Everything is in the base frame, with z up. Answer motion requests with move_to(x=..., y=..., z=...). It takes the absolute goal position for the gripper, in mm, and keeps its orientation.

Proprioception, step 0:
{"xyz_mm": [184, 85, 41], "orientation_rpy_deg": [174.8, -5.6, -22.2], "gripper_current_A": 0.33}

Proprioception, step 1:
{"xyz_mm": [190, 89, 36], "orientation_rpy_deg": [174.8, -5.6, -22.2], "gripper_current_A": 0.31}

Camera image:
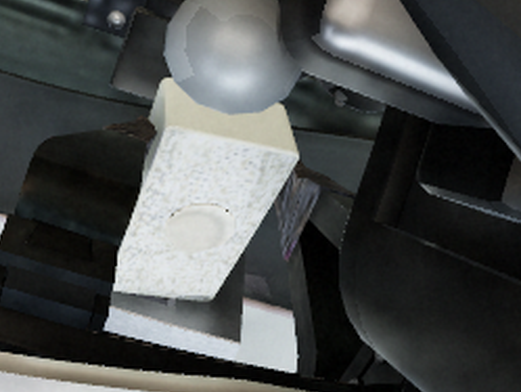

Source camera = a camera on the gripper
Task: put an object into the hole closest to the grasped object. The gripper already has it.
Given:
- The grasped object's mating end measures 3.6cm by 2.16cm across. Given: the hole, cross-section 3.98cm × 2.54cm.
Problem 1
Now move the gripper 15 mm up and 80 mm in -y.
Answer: move_to(x=190, y=9, z=51)
